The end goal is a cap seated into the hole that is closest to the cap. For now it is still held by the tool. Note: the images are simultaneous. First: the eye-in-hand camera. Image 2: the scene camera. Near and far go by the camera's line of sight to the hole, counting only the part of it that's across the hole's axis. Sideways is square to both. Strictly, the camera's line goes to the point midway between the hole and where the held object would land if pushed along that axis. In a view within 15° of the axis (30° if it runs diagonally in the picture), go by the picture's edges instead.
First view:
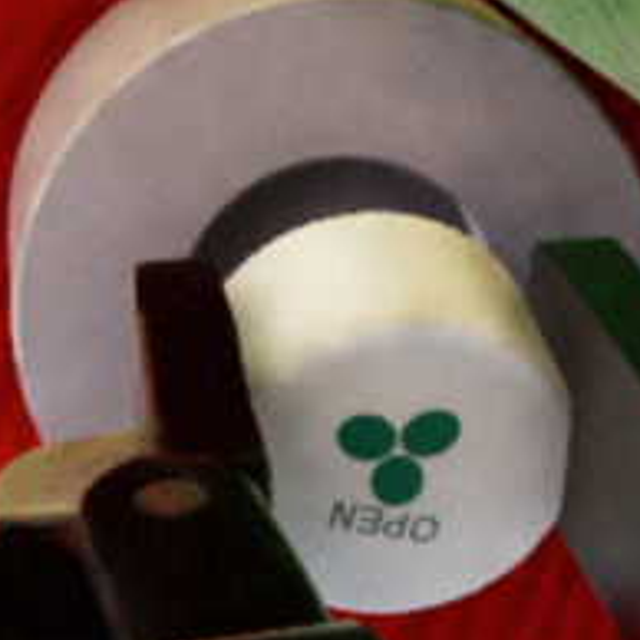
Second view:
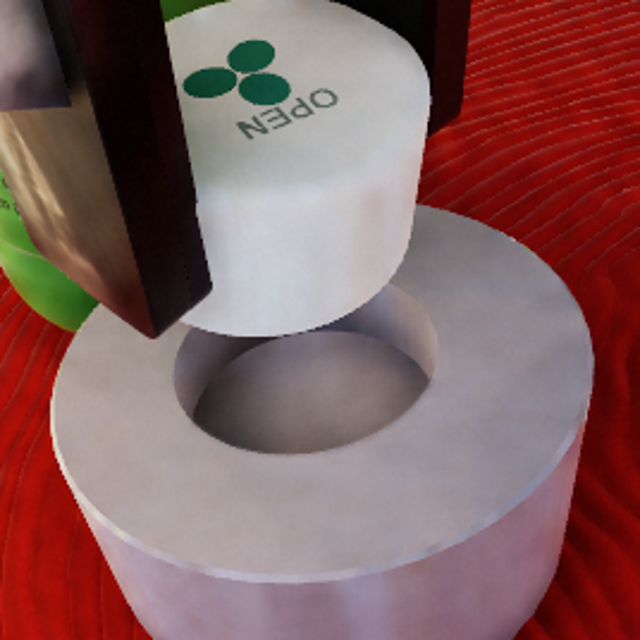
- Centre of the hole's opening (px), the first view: (338, 311)
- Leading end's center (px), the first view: (359, 357)
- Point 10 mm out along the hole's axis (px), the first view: (356, 348)
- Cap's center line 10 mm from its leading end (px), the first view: (381, 421)
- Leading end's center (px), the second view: (261, 232)
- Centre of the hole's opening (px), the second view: (300, 354)
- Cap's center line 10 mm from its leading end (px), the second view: (260, 153)
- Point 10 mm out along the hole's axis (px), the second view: (290, 288)
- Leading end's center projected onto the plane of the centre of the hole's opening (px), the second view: (283, 352)
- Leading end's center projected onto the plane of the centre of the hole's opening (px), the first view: (327, 293)

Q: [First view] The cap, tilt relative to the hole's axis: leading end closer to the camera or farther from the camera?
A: Closer

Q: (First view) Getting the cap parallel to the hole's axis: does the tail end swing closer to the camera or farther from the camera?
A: Closer

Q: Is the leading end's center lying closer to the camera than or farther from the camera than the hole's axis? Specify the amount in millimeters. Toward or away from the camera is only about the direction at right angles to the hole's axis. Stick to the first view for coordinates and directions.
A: 2.2 mm closer

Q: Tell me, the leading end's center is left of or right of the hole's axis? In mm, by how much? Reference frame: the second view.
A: 2.0 mm left
